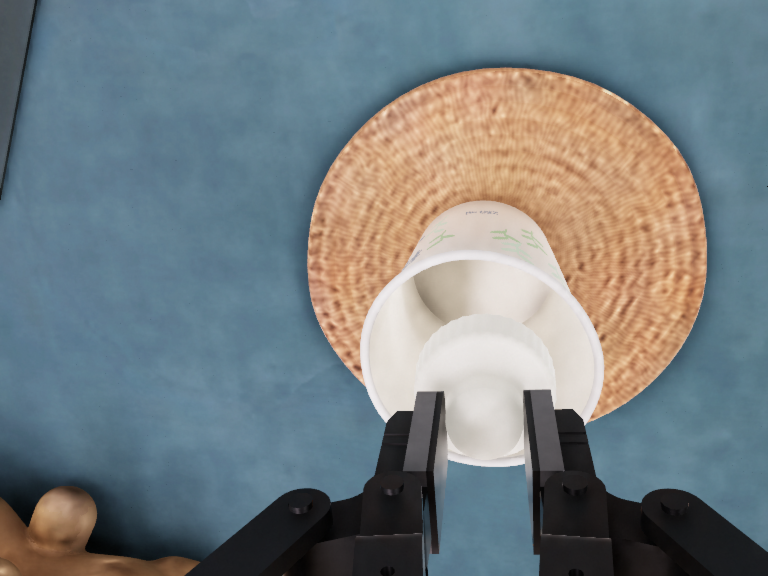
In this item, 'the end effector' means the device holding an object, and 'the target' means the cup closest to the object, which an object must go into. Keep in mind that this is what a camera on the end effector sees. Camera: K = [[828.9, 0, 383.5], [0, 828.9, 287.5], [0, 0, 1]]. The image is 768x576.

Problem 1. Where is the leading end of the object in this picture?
(484, 377)
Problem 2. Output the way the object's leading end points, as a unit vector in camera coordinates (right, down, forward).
[0.12, -0.34, 0.93]
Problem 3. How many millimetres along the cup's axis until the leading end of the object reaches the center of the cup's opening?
14 mm
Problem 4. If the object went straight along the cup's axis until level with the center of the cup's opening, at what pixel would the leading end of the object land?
(485, 353)
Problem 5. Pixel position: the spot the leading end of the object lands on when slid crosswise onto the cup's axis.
(480, 390)
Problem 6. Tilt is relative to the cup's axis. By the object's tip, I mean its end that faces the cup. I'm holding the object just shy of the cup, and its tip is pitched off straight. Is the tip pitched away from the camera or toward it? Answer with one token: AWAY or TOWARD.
AWAY
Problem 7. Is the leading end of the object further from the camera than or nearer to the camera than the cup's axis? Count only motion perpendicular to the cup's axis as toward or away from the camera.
nearer
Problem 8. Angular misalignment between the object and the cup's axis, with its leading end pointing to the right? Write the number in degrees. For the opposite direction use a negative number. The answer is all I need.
-1
